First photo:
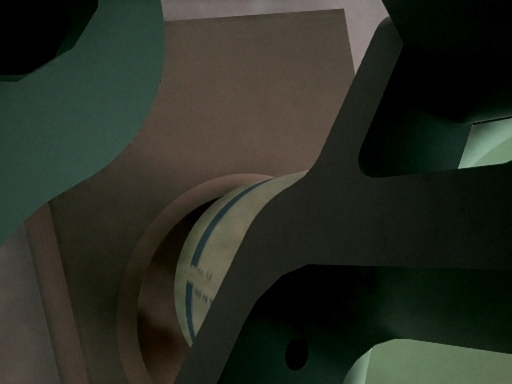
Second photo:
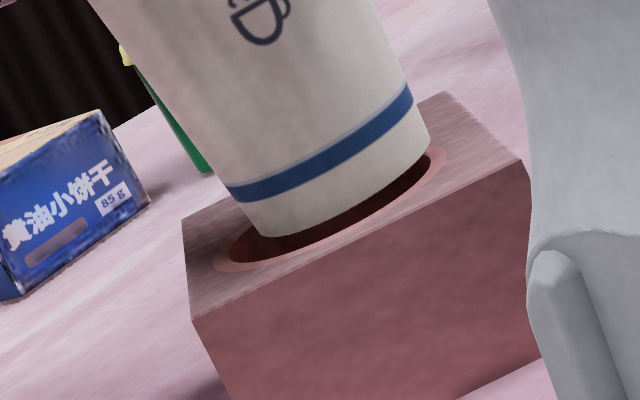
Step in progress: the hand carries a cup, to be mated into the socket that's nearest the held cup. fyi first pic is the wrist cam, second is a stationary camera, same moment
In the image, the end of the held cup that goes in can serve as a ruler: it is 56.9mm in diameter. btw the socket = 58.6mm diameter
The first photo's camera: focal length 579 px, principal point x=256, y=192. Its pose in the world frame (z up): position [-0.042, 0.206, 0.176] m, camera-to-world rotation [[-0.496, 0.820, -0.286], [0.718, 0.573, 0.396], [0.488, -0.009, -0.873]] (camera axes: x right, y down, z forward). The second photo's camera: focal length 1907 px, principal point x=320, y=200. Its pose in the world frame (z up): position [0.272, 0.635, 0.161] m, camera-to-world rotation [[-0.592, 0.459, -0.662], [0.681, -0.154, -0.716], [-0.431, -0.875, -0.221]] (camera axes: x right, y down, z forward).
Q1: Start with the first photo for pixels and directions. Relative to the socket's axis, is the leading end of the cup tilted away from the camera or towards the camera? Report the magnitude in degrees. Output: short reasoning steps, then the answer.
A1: If it were straight, the cup would be seen about 32° from end-on
It's seen about 29° from end-on
Its rear end leans 32 - 29 = 3° towards the camera, so its leading end points away from the camera
=> 3° away

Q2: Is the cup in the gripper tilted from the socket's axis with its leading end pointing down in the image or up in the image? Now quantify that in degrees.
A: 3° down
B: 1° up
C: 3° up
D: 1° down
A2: C

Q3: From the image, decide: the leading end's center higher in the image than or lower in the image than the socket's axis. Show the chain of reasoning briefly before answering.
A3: Leading end at x=272, y=282, socket at x=250, y=308
Gap along the axis ≈ 2.4 mm
Pushed straight in, it lands at x=267, y=281
Its miss has a component of 30.9 px up in the image
Scale that way ≈ 4.0 px/mm
Offset = 30.9 / 4.0 = 7.7 mm
=> higher

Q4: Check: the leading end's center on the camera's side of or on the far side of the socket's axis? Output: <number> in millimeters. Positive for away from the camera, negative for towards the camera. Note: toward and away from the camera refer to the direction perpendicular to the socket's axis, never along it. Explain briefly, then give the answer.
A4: The first photo: leading end at x=272, y=282, socket at x=250, y=308
The second photo: leading end at x=344, y=184, socket at x=328, y=207
Let g be the gap along the axis, d the offset away from the first photo's camera, and s the offset downward in the first photo
s ≈ -7.7 mm
In the first photo it looks 3.2 mm out along the axis: 0.51 g + 0.86 d + 0.04 s = 3.2
In the second photo it looks 3.6 mm out along the axis: 0.97 g - 0.12 d - 0.19 s = 3.6
Solving: g = 2.5 mm, d = 2.6 mm
=> 2.6
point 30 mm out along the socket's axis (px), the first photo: x=319, y=332
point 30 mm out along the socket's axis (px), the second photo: x=278, y=105
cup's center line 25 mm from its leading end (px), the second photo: x=298, y=103
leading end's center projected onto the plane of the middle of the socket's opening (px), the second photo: x=348, y=192

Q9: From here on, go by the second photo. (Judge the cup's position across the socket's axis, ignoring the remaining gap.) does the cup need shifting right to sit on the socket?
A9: no

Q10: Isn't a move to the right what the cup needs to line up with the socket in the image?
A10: No

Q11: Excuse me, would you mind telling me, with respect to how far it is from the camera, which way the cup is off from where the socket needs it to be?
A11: Too far from the camera

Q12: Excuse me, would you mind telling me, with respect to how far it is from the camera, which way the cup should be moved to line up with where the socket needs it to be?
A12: Nearer the camera
